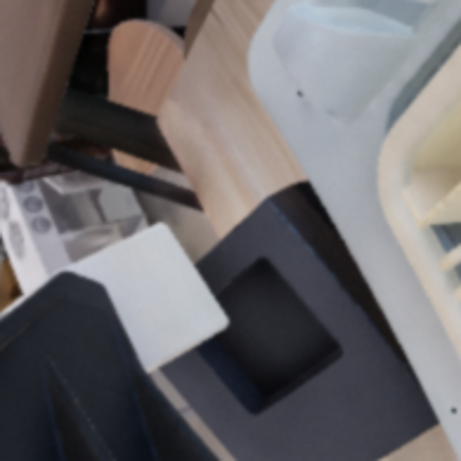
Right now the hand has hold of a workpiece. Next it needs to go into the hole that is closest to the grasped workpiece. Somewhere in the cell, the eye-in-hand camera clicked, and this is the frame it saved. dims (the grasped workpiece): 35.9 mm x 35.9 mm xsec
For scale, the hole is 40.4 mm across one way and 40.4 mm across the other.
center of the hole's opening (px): [258, 340]
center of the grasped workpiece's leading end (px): [154, 300]
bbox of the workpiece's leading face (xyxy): [84, 218, 232, 375]
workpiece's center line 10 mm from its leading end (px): [138, 309]
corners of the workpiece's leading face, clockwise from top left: [84, 279], [165, 218], [232, 323], [143, 375]
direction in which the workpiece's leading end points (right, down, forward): [0.50, -0.14, 0.86]
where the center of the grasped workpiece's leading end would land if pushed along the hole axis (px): [180, 283]
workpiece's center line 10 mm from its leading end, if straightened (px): [138, 311]
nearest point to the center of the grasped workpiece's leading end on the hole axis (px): [238, 363]
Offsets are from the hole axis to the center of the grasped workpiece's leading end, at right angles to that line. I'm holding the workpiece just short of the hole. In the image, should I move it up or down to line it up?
down
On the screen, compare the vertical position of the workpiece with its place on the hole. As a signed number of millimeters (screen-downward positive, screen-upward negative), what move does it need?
+15 mm
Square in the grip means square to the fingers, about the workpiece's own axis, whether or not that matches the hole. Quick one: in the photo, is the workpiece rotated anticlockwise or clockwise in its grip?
It's rotated clockwise in its grip.
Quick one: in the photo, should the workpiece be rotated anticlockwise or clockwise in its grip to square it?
It should be rotated anticlockwise in its grip.
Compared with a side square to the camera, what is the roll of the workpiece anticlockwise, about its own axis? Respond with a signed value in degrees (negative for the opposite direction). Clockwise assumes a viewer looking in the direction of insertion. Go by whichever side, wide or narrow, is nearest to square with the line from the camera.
5
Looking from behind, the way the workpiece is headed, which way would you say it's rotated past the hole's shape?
Clockwise.
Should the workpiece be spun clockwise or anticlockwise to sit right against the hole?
anticlockwise
